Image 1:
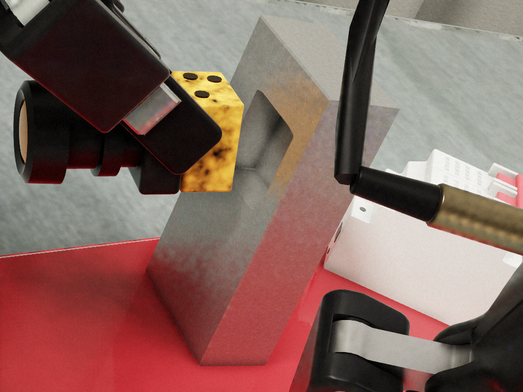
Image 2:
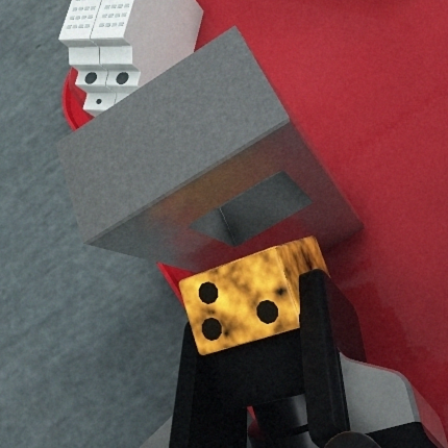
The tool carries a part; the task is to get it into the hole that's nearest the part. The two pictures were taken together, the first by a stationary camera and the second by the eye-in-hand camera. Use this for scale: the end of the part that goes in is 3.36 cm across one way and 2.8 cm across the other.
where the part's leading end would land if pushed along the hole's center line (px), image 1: (253, 134)
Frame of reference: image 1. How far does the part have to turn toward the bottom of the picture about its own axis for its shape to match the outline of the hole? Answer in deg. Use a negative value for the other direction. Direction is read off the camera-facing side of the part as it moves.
+8.8
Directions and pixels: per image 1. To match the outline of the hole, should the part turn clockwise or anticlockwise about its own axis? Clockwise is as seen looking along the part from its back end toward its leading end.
clockwise
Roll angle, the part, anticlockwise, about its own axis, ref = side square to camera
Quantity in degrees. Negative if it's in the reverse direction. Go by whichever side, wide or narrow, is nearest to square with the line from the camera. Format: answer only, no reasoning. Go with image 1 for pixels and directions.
-25.3
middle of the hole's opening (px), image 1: (256, 151)
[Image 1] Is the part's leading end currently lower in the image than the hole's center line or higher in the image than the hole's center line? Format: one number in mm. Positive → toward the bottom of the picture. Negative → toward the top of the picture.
-5.7
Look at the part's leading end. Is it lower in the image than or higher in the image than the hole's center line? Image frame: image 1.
higher
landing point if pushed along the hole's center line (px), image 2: (234, 220)
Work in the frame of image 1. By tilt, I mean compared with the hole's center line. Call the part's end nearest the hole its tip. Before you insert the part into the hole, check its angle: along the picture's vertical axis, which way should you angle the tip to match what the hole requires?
Down
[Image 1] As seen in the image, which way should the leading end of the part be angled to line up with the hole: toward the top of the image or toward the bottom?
bottom
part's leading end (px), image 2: (251, 256)
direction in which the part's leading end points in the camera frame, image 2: [-0.32, -0.92, 0.24]
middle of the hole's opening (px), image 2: (255, 213)
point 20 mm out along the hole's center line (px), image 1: (208, 146)
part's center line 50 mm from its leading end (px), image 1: (83, 131)
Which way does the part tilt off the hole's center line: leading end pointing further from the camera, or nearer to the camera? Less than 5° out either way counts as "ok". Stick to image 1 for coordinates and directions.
nearer
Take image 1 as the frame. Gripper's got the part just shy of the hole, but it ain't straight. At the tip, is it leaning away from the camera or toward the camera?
Toward
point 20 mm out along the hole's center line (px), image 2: (287, 278)
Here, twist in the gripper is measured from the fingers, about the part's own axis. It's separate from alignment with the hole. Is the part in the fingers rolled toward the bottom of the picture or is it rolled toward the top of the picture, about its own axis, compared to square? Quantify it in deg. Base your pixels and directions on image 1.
down, 0.3°
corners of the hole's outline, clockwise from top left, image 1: (258, 86), (294, 134), (255, 215), (221, 166)
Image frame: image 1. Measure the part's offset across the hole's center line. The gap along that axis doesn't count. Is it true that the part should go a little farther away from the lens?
No
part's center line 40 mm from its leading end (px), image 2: (304, 413)
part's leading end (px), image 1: (226, 131)
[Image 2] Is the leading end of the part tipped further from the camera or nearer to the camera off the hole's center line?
nearer
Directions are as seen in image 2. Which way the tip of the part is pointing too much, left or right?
It points too much to the right.
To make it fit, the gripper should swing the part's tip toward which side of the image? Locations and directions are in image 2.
Left
